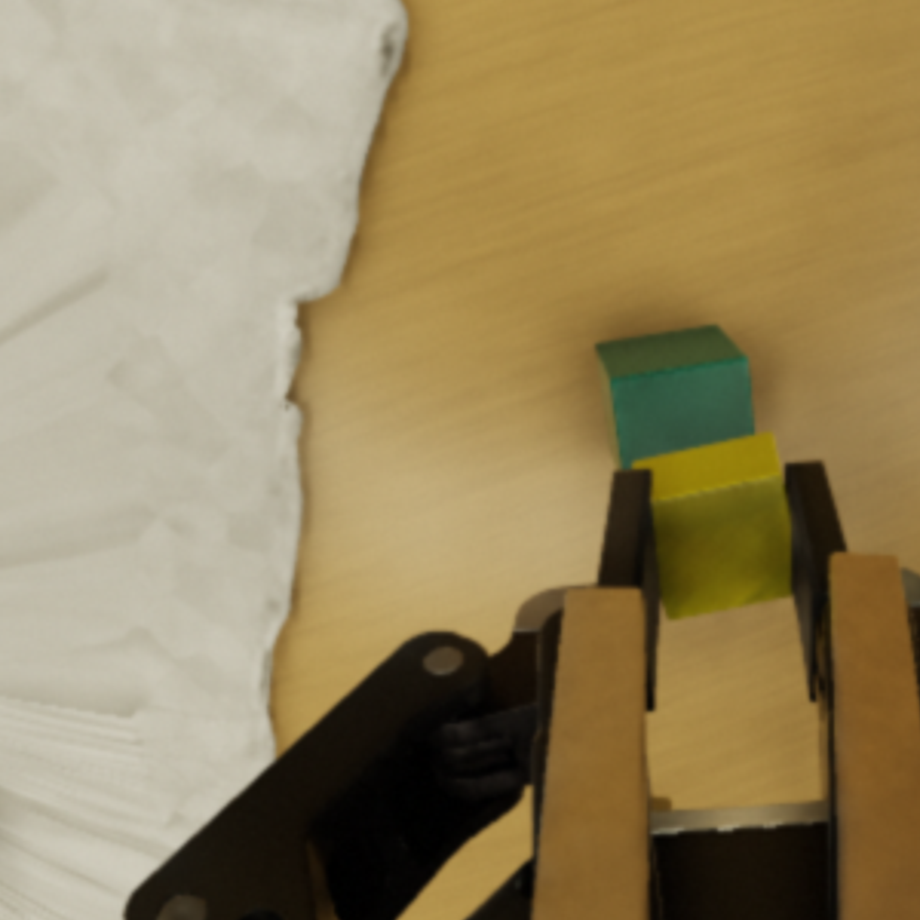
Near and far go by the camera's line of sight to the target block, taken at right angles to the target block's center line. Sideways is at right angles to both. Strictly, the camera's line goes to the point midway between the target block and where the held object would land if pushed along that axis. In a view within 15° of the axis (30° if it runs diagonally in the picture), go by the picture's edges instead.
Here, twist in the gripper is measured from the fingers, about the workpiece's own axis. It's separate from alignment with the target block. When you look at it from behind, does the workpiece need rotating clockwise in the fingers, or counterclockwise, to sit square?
clockwise
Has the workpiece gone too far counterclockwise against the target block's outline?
Yes
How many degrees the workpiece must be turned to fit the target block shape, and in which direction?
8.5° clockwise
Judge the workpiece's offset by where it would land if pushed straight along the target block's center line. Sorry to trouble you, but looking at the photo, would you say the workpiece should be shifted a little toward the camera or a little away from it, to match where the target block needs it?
toward
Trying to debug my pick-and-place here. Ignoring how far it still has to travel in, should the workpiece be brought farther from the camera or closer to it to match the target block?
Closer
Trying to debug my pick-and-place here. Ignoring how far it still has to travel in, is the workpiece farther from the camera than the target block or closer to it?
Farther
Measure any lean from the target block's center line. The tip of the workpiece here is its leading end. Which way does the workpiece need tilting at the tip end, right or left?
Left
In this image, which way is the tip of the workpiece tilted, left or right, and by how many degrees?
Right, 12.7 degrees
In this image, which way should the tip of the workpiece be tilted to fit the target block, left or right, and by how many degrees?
Left, 12.7 degrees
